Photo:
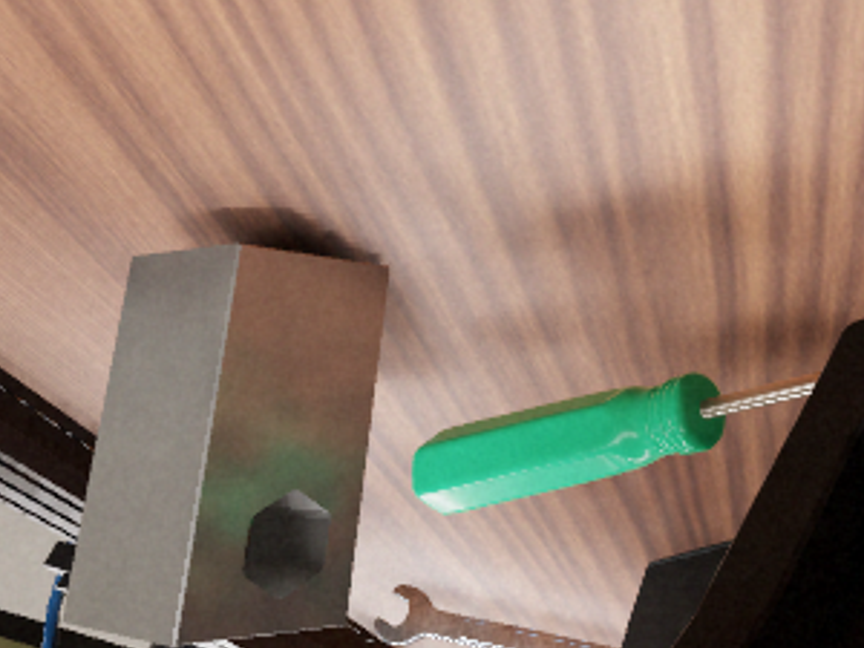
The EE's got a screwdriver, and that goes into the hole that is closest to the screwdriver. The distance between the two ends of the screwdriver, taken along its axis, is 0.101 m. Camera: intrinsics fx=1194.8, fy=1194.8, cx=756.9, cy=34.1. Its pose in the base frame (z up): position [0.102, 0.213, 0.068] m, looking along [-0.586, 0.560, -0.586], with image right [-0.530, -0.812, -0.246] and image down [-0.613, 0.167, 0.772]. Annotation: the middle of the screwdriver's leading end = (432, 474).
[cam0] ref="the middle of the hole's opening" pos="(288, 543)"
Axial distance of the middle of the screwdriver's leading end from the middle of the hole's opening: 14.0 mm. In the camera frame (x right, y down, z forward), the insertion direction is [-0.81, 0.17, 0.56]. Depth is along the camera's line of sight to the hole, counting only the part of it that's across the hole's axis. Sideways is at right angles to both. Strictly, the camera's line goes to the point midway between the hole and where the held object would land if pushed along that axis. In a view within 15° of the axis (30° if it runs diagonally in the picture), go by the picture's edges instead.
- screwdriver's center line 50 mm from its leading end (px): (696, 412)
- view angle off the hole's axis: 34.7°
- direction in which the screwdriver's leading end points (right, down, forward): [-0.79, 0.34, 0.51]
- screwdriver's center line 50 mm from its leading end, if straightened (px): (704, 490)
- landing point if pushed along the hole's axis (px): (372, 470)

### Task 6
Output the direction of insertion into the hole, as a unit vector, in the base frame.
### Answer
[0.00, 1.00, 0.00]

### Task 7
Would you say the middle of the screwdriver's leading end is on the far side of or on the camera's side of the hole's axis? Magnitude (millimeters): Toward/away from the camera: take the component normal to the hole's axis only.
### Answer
far side, 11.7 mm

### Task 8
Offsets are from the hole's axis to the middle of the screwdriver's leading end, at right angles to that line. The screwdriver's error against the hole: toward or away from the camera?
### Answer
Away

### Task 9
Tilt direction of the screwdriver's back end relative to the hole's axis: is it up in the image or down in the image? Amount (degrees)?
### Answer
up, 10.3°

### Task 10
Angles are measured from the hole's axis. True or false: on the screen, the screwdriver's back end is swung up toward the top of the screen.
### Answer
True

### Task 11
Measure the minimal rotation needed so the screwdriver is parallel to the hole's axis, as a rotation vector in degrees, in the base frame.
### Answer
[-9, 0, -5]

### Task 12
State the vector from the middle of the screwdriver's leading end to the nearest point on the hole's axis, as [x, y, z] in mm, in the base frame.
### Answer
[8.1, 0.0, 13.7]

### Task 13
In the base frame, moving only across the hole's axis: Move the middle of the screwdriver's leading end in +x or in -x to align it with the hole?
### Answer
+x
